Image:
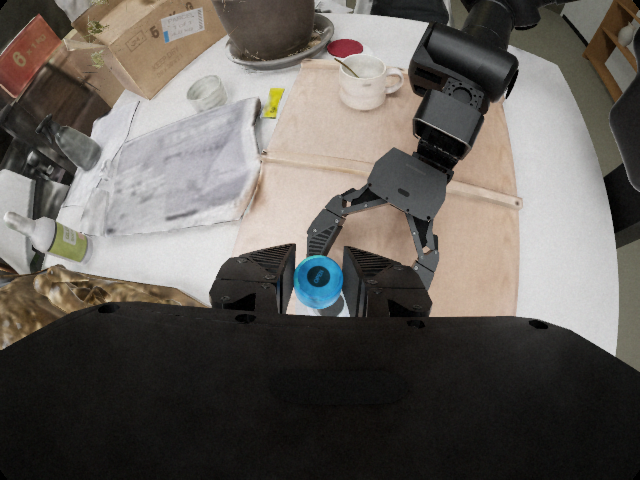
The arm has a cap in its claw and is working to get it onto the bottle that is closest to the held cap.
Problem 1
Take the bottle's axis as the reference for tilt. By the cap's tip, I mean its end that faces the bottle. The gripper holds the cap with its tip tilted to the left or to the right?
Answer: The tip is tilted to the left.

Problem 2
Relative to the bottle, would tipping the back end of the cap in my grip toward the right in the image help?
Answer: No

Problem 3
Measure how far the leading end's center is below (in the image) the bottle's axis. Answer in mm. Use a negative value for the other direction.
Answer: -10

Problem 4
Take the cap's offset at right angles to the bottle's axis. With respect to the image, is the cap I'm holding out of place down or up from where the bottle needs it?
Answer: up

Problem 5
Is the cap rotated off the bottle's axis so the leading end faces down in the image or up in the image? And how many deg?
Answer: 14° down

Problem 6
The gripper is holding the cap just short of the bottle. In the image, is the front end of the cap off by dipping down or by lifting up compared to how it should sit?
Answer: down

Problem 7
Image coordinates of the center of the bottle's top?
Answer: [328, 302]

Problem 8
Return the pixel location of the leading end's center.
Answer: [317, 286]

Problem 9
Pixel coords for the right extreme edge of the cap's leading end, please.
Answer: [341, 287]

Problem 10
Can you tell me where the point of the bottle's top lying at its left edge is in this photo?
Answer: [309, 302]

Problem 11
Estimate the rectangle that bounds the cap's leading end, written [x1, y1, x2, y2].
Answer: [294, 265, 341, 309]

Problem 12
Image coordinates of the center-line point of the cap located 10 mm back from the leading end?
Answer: [318, 280]

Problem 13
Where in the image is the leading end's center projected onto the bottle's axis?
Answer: [327, 301]

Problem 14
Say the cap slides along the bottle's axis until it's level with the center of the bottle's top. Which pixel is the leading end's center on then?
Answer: [318, 287]

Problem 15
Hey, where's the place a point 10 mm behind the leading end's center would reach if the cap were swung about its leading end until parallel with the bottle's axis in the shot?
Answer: [315, 284]
